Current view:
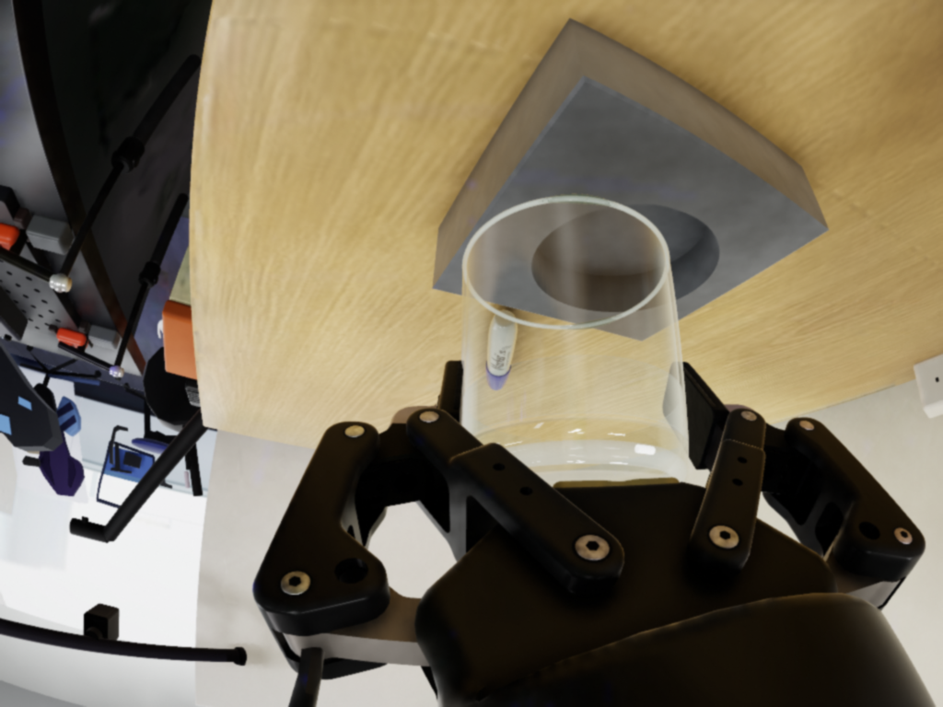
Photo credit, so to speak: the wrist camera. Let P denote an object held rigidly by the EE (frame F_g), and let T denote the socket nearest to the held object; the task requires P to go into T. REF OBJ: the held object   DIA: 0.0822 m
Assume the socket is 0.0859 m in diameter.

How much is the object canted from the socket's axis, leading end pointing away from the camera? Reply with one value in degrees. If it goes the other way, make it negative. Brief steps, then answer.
Leading end at [567, 269]
50 mm back along its center line: [573, 385]
If it were straight, that would be at [573, 391]
The difference has a component of 4.7 px toward the camera
At about 0.94 px/mm, that's 4.7 / 0.94 = 5.0 mm
Its rear end leans asin(5.0 / 50) = 6° that way, so its leading end points away from the camera
Final answer: 6

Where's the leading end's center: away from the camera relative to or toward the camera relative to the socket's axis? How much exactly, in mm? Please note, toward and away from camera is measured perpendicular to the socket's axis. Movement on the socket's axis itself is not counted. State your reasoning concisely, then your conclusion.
Leading end at [567, 269], socket at [627, 267]
Gap along the axis ≈ 13.7 mm
Pushed straight in, it lands at [565, 242]
Its miss has a component of 30.8 px toward the camera
Scale that way ≈ 1.31 px/mm
Offset = 30.8 / 1.31 = 23.5 mm
Final answer: Toward, 23.5 mm

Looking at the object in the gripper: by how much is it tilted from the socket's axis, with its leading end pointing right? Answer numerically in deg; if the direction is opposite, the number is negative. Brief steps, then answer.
Leading end at [567, 269]
50 mm back along its center line: [573, 385]
If it were straight, that would be at [573, 391]
The difference has a component of 1.9 px right
At about 2.87 px/mm, that's 1.9 / 2.87 = 0.7 mm
Its rear end leans asin(0.7 / 50) = 1° that way, so its leading end points left
Final answer: -1

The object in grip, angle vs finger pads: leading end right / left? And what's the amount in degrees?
Right, 2°
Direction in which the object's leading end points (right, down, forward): [0.06, -0.88, 0.47]
